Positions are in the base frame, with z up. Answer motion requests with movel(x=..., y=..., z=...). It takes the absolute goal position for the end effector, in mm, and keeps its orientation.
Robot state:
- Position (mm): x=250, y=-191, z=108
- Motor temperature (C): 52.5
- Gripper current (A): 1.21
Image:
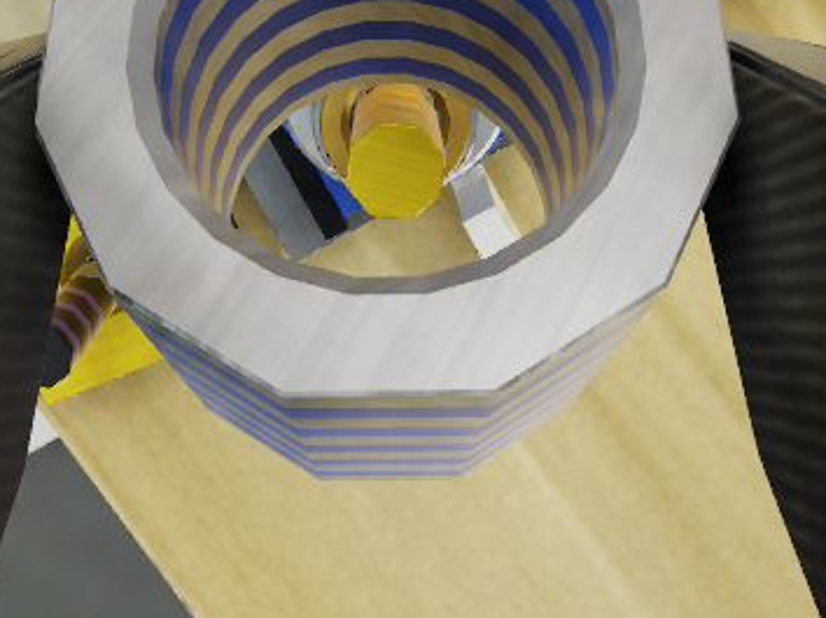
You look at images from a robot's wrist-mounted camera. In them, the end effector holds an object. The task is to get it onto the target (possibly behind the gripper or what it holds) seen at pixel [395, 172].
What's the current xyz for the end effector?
x=250, y=-191, z=108

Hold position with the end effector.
movel(x=250, y=-191, z=108)
